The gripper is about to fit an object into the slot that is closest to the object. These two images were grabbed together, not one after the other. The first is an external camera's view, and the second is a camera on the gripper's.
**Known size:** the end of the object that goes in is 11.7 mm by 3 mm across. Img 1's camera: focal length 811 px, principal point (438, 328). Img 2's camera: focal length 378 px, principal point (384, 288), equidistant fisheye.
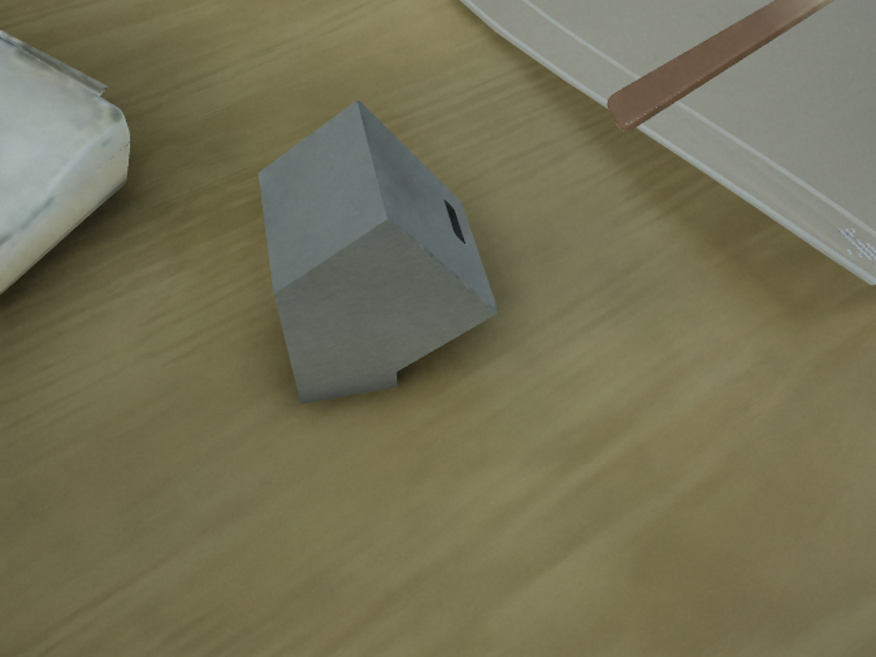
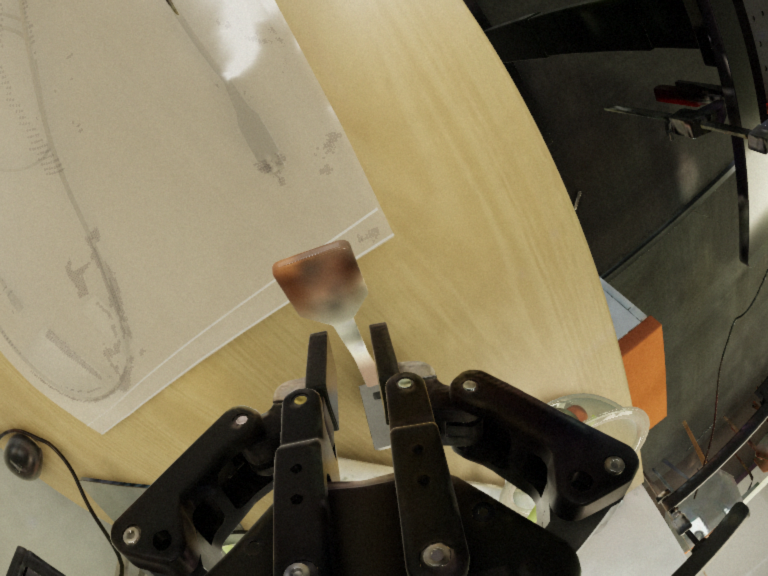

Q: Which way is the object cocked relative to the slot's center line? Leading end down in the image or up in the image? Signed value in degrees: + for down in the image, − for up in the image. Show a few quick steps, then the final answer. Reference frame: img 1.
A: Leading end at (612, 117)
30 mm back along its center line: (725, 49)
If it were straight, that would be at (724, 46)
The difference has a component of 2.9 px down in the image
At about 4.22 px/mm, that's 2.9 / 4.22 = 0.7 mm
Its tail end leans asin(0.7 / 30) = 1° that way, so its leading end points up in the image
Final answer: -1
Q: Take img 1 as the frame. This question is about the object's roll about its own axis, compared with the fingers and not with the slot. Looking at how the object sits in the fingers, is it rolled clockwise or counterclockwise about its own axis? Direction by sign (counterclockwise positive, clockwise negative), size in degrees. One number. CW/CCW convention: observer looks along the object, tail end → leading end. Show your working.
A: Across its leading end, its midline runs from (605, 103) to (620, 132)
Square in the fingers, that would run from (606, 105) to (619, 130)
So it's rolled about 8° counterclockwise
Final answer: 8
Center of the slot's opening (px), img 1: (454, 221)
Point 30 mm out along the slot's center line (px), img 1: (548, 161)
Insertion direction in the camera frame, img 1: [-0.81, 0.48, 0.34]
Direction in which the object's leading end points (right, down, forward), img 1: [-0.83, 0.46, 0.33]
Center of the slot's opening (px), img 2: (382, 394)
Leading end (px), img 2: (376, 382)
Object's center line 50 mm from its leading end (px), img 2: (363, 360)
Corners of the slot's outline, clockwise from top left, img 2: (372, 392), (391, 387), (393, 395), (374, 400)
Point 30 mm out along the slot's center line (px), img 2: (377, 386)
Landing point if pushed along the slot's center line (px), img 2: (384, 396)
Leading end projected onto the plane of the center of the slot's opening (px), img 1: (451, 220)
